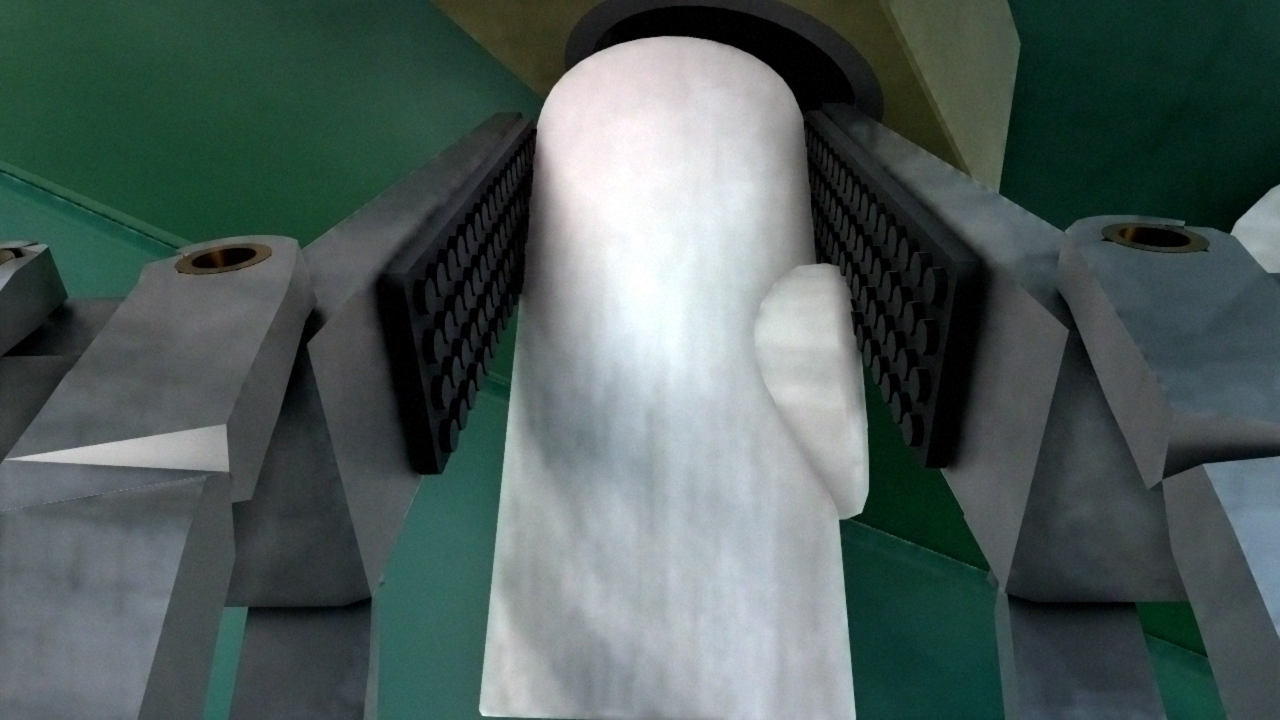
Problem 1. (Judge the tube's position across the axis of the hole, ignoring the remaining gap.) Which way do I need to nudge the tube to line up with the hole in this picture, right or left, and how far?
Right, 7.0 mm

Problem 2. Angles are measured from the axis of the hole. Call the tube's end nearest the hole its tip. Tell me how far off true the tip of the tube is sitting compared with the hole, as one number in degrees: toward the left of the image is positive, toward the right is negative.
11.4°

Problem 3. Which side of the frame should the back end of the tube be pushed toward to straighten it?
Left

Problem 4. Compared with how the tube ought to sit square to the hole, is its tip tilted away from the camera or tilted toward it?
Away from the camera

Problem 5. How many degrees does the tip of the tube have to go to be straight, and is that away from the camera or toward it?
12.3°, toward the camera
